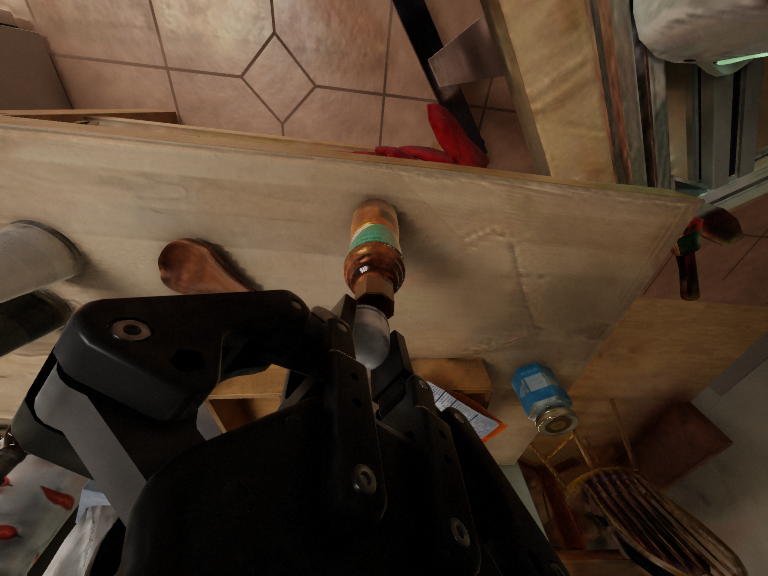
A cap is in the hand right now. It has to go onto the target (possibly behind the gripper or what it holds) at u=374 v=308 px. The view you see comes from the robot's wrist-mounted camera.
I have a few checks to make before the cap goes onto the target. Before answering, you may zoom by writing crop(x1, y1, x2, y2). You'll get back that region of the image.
crop(300, 270, 430, 400)
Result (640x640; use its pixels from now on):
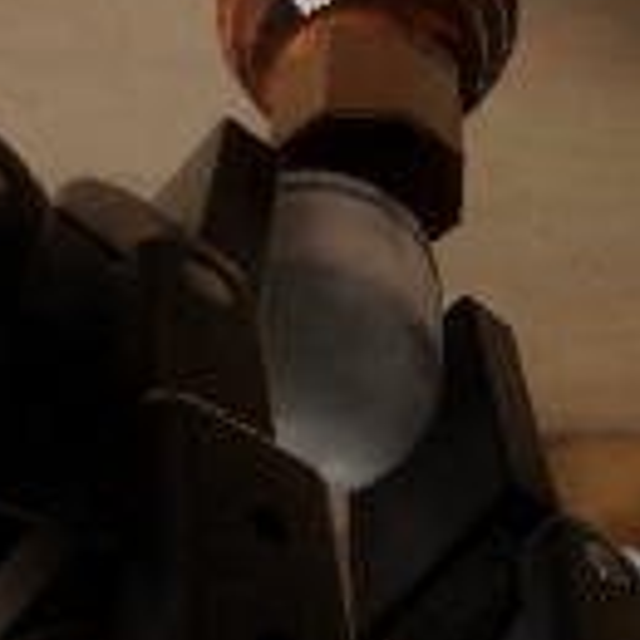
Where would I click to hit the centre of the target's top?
(365, 190)
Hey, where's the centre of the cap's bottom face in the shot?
(308, 290)
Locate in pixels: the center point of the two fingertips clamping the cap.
(315, 286)
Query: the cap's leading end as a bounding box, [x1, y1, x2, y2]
[175, 168, 440, 405]
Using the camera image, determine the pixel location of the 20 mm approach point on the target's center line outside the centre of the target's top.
(363, 308)
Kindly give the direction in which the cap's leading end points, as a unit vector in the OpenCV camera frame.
[-0.05, -0.33, 0.94]
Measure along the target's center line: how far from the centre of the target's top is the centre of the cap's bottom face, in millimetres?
9.4 mm
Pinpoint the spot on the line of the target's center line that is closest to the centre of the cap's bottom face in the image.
(364, 242)
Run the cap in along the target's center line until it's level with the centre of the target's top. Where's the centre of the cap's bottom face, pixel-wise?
(312, 237)
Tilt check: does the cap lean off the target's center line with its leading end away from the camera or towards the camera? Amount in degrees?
away, 14°
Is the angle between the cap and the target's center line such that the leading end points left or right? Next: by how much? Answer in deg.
left, 1°
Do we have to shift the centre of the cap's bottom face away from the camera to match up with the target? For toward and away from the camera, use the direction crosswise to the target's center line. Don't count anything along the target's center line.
no
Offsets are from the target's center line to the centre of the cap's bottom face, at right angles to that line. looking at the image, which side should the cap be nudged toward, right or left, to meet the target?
right
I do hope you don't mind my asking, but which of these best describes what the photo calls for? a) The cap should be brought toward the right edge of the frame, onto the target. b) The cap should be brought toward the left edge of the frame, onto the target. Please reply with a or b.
a
